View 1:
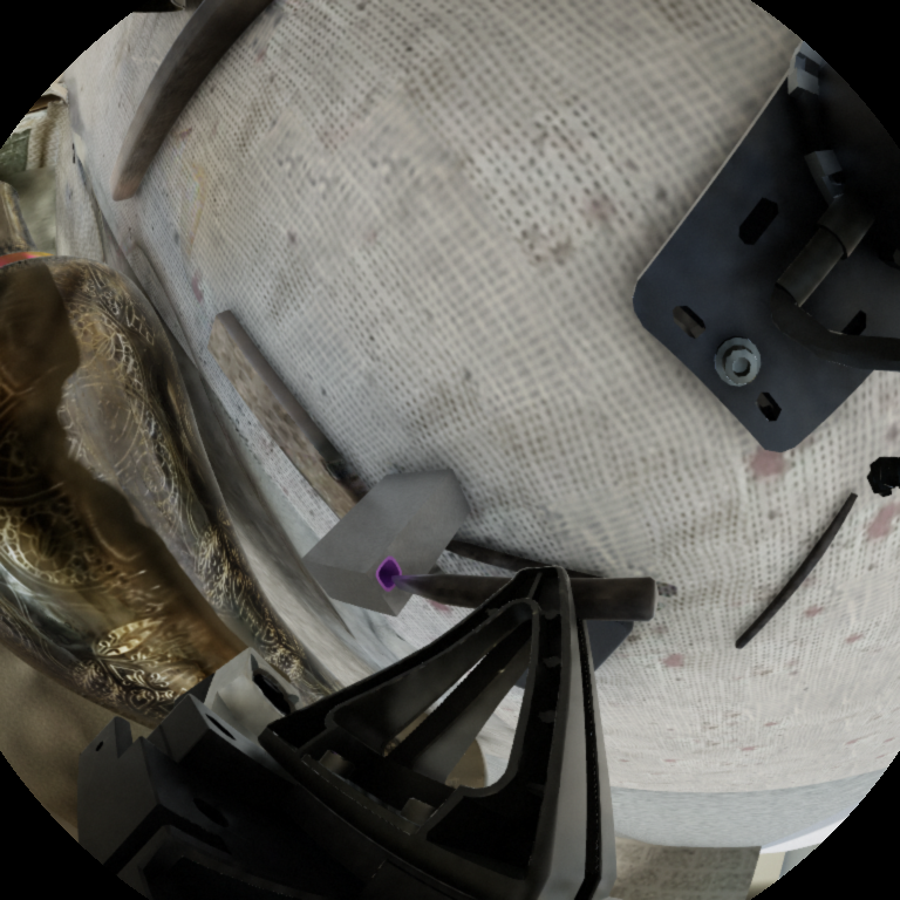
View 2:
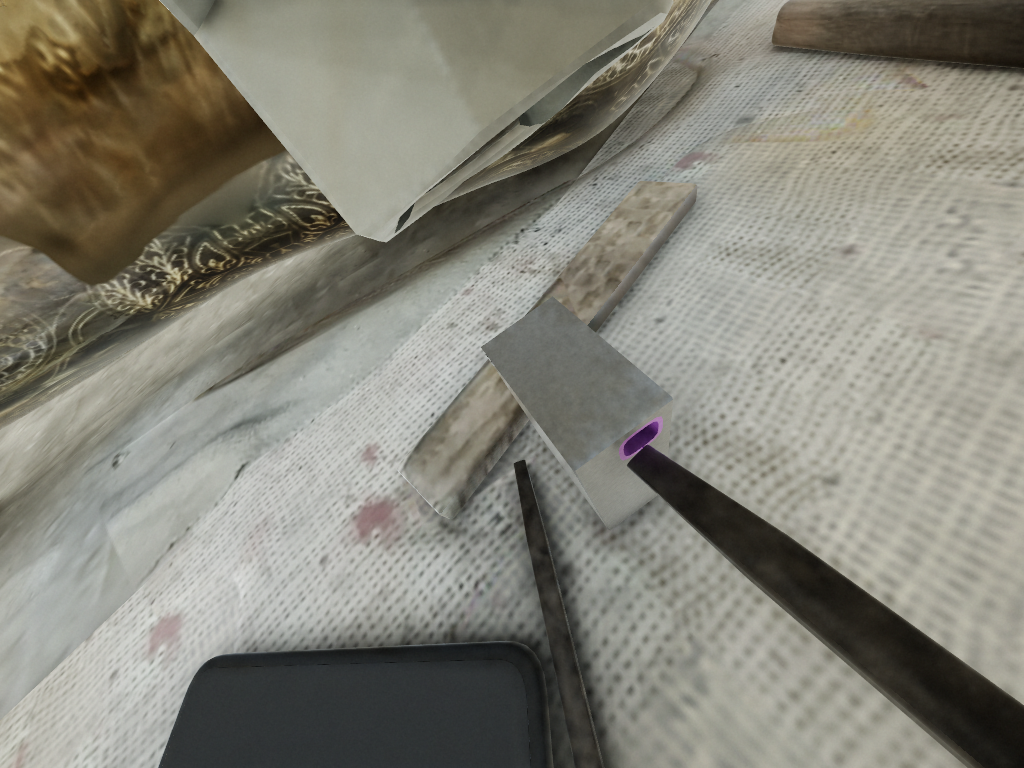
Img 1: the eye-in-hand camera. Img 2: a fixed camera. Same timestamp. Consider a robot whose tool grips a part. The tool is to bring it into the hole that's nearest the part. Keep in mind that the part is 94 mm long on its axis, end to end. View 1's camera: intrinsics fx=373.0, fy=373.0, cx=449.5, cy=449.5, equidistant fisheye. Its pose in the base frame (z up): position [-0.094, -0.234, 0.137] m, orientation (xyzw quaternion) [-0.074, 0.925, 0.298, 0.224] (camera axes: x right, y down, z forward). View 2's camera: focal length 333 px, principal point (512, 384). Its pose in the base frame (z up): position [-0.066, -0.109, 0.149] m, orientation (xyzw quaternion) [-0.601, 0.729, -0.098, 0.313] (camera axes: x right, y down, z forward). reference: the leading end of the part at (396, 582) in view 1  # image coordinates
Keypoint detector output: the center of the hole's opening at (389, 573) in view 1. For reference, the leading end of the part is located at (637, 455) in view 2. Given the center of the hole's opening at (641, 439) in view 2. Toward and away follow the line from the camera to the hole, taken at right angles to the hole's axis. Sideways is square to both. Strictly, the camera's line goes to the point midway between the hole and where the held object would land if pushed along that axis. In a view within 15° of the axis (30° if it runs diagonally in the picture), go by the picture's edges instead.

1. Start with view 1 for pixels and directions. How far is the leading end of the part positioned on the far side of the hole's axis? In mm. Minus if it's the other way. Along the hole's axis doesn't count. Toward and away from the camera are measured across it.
2.0
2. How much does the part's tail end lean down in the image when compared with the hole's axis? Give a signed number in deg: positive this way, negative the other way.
-1.3
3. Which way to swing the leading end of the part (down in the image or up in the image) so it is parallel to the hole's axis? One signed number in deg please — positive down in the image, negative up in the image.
-1.3
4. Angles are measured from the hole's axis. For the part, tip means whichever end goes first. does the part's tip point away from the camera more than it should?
yes
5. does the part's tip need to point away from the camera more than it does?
no
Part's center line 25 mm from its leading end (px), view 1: (441, 588)
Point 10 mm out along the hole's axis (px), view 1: (408, 576)
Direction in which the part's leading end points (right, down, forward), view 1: [-0.70, 0.18, 0.69]
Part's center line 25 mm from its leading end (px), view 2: (758, 550)
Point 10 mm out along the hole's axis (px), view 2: (675, 474)
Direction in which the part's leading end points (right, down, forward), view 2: [-0.56, -0.49, 0.67]
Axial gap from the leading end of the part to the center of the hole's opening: 2.7 mm
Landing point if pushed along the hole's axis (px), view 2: (629, 446)
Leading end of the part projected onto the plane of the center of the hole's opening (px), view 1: (391, 581)
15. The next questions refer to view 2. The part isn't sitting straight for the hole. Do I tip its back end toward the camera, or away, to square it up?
Away
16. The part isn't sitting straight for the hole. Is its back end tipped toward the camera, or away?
Toward
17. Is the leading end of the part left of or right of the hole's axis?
Left
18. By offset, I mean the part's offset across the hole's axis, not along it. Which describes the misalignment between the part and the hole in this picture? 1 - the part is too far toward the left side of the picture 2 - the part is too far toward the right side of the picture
1
